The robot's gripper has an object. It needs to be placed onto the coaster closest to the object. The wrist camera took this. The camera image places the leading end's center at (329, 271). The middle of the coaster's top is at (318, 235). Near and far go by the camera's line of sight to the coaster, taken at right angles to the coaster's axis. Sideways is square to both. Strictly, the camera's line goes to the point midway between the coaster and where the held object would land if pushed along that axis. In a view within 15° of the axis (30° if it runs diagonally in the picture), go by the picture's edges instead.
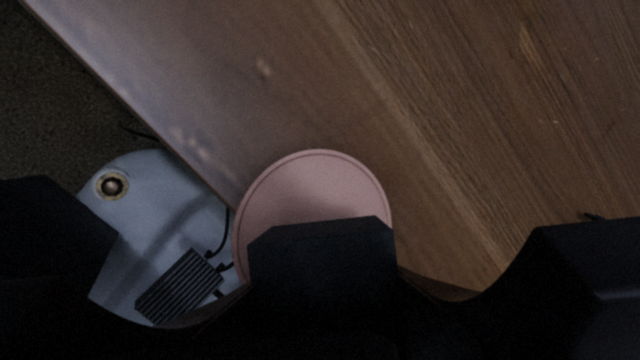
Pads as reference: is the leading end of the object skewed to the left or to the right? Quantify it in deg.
Right, 1°
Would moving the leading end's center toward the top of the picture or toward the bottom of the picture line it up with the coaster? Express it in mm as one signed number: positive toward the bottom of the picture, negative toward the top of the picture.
-13.7
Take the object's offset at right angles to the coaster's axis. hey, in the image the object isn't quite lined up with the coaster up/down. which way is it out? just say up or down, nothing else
down
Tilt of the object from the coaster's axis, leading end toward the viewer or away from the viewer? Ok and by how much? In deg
Away, 25°
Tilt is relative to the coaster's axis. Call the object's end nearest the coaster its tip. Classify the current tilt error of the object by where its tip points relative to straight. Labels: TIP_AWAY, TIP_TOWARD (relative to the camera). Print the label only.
TIP_AWAY
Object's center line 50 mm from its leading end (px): (327, 306)
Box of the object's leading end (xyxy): [270, 214, 387, 328]
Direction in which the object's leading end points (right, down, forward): [0.04, 0.00, 1.00]
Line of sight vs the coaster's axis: 27°
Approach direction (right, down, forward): [-0.42, -0.05, 0.91]
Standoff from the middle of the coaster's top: 16.0 mm
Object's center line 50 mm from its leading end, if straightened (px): (387, 309)
